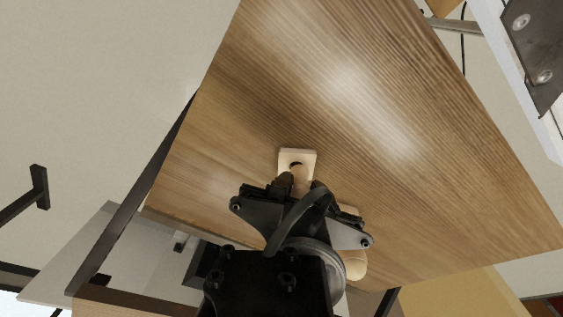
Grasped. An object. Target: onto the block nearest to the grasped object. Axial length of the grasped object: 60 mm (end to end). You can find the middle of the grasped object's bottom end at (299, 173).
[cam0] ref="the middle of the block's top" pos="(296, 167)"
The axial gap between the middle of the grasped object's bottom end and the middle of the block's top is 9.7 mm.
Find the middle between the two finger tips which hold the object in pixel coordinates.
(299, 186)
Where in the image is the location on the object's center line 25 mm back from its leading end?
(299, 181)
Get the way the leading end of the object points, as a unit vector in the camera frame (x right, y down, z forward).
[0.09, -0.27, 0.96]
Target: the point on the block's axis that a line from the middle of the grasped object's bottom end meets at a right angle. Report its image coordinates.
(296, 172)
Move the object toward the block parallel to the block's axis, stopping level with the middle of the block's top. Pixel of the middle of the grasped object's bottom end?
(299, 168)
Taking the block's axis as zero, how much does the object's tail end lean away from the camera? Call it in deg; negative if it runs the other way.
-24
